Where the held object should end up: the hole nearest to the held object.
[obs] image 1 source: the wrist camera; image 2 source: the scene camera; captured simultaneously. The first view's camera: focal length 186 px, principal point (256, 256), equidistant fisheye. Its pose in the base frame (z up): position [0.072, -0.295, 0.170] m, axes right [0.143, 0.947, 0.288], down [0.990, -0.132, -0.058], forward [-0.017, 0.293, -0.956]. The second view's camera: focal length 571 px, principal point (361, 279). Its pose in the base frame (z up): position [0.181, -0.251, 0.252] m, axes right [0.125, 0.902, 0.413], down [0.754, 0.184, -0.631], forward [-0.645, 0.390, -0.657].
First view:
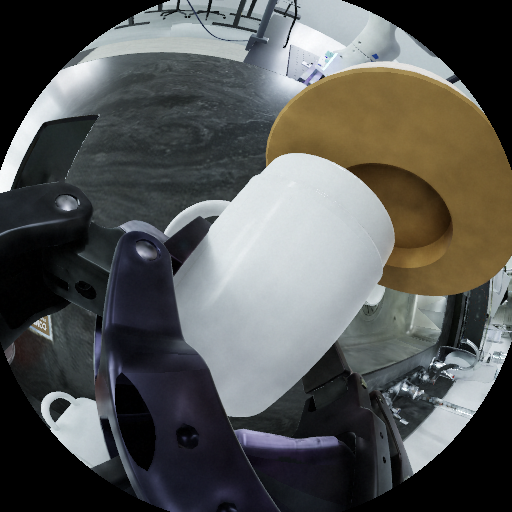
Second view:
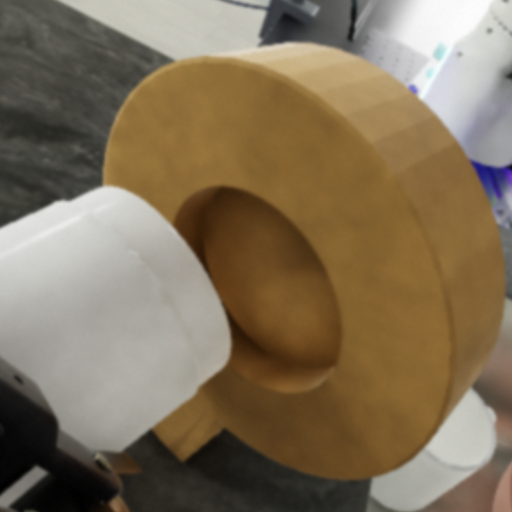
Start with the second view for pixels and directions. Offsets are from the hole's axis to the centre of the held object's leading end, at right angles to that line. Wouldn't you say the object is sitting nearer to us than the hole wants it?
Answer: No

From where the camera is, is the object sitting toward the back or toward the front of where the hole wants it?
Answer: back

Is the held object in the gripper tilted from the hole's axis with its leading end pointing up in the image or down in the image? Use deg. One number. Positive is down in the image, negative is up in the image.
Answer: -4

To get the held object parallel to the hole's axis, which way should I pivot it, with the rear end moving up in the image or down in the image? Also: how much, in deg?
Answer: Up, 4°

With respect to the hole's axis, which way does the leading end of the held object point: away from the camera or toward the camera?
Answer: Toward
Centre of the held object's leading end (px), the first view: (329, 210)
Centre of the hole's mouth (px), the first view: (384, 226)
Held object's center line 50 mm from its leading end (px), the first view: (262, 297)
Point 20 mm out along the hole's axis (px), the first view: (372, 259)
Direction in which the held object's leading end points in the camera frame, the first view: [0.63, -0.78, 0.03]
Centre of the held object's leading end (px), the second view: (163, 280)
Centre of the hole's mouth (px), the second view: (249, 295)
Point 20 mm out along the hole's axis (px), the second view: (200, 325)
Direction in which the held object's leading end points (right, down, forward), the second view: [0.63, -0.51, 0.58]
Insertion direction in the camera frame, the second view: [0.55, -0.40, 0.73]
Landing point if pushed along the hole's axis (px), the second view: (186, 268)
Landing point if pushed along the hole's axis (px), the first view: (336, 197)

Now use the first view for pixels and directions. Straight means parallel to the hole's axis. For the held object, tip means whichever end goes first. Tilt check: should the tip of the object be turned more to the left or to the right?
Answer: left

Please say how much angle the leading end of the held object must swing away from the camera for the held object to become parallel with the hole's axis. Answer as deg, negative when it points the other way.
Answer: 9

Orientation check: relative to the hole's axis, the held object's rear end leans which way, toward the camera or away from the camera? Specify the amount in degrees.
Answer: Away, 9°
